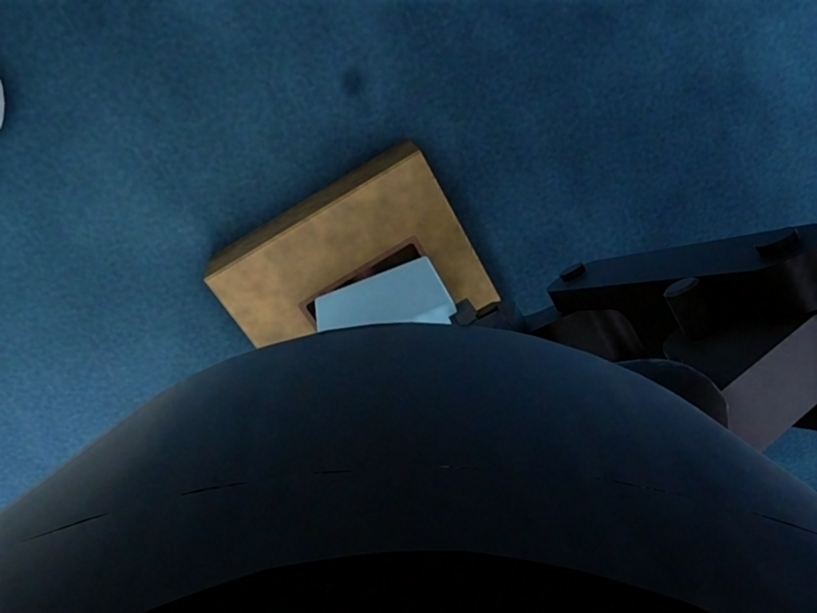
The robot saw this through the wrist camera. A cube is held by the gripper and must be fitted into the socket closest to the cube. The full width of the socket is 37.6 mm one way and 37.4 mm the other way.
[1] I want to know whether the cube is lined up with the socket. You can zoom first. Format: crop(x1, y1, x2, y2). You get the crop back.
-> crop(230, 160, 540, 470)
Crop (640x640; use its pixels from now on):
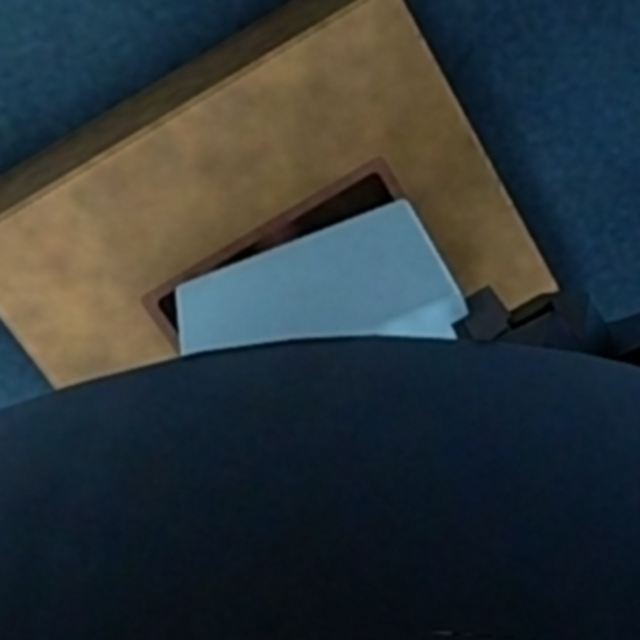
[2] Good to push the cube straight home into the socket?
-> Not yet. Roll the cube 9.8° counterclockwise, as seen from its rear end. Then slide it straight in.
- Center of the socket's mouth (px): [328, 333]
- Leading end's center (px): [331, 343]
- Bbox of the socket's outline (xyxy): [154, 169, 490, 483]
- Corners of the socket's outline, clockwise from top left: [154, 301], [376, 169], [490, 363], [283, 483]
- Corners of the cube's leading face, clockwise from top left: [173, 285], [405, 195], [477, 398], [261, 481]
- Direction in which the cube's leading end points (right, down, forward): [-0.16, -0.39, 0.91]
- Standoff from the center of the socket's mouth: 4 mm
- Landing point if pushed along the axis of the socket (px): [327, 333]
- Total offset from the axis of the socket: 0 mm
